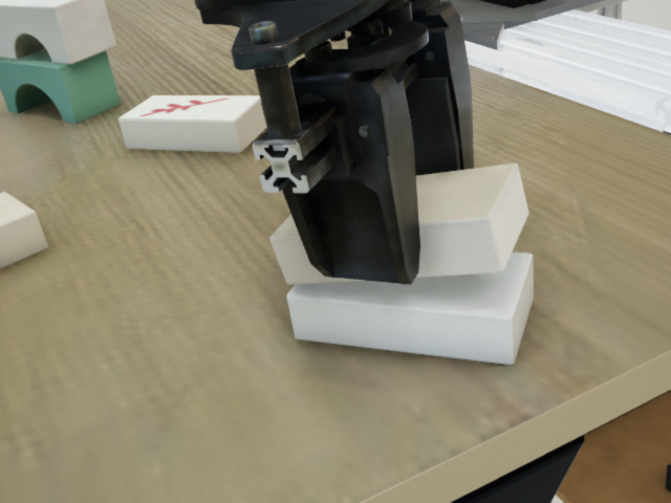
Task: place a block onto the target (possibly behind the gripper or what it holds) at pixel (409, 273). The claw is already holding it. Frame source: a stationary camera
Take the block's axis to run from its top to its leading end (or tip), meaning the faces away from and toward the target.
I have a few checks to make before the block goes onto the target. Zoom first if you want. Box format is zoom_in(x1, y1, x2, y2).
zoom_in(180, 30, 580, 430)
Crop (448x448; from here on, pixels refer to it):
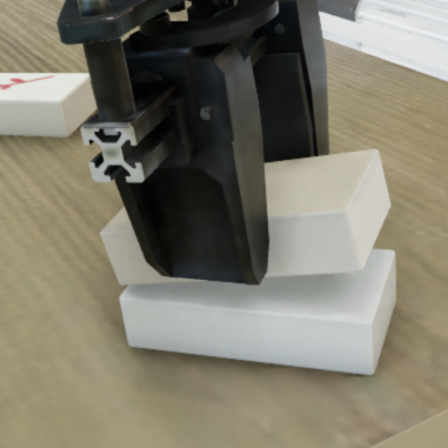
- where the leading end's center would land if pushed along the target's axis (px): [255, 272]
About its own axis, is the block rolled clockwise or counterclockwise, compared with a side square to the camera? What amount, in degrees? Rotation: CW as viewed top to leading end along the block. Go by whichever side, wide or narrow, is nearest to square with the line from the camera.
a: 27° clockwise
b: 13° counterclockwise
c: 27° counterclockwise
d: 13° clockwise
a
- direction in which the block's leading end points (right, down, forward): [0.30, 0.86, 0.41]
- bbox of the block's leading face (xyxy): [118, 205, 392, 286]
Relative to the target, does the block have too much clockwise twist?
Yes.
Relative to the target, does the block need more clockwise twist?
No.
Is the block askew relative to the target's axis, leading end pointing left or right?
right
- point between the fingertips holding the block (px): [247, 233]
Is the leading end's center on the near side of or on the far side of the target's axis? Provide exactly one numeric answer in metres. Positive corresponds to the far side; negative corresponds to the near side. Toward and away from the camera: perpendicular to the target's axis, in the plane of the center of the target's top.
0.000
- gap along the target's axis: 0.007 m
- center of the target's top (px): [257, 272]
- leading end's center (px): [253, 246]
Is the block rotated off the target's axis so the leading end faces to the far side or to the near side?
near side
